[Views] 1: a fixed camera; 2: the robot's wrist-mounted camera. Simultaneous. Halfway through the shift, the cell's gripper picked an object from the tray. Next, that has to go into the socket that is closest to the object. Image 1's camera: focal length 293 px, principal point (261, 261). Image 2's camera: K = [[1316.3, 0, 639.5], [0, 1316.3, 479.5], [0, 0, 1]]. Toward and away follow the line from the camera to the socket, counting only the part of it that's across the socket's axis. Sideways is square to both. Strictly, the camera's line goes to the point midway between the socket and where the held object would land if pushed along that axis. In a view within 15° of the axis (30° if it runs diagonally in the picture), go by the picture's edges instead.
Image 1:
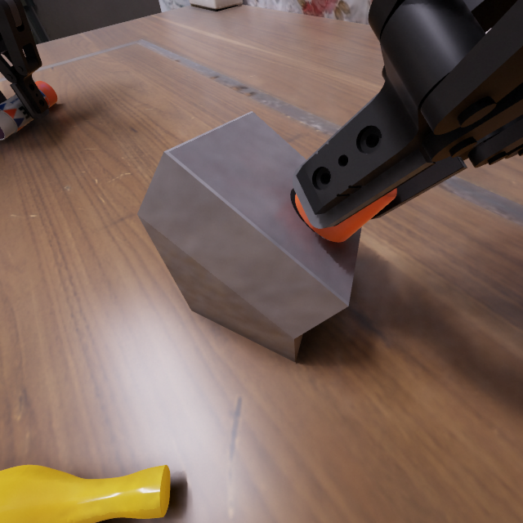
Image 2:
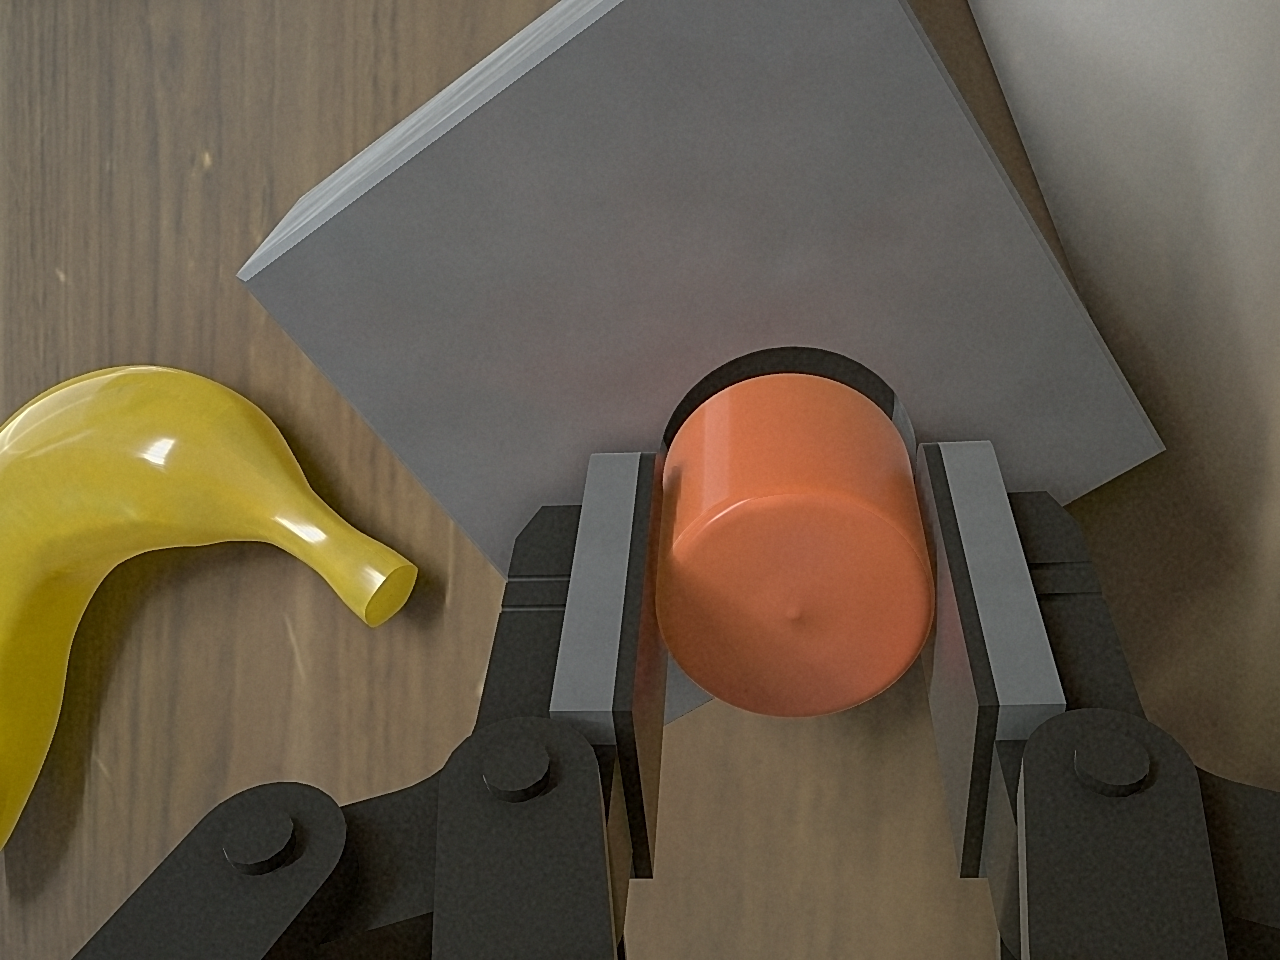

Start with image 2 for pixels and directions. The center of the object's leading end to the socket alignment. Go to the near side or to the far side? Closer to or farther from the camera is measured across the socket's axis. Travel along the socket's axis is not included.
near side

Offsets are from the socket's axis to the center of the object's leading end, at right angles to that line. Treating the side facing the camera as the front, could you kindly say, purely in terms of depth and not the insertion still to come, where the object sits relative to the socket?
Behind it

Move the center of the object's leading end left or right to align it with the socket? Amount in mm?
0.5 mm right

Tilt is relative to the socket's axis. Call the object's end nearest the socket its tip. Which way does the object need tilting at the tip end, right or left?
Left

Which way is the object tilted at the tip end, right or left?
Right
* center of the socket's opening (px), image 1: (318, 212)
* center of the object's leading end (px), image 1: (322, 214)
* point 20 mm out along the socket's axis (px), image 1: (356, 176)
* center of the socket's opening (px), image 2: (787, 465)
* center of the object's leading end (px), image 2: (786, 485)
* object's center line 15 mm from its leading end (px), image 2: (790, 557)
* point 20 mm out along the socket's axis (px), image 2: (805, 561)
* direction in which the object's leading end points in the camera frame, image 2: [0.07, -0.48, 0.88]
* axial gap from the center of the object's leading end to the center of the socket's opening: 1.2 mm
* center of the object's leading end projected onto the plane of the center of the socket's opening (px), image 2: (785, 480)
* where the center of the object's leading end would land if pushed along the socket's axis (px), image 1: (320, 216)

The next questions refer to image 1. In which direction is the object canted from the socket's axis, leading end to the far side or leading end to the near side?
far side

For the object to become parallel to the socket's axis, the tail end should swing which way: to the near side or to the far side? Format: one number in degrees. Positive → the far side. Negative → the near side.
3

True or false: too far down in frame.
True

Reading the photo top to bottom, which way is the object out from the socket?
Toward the bottom
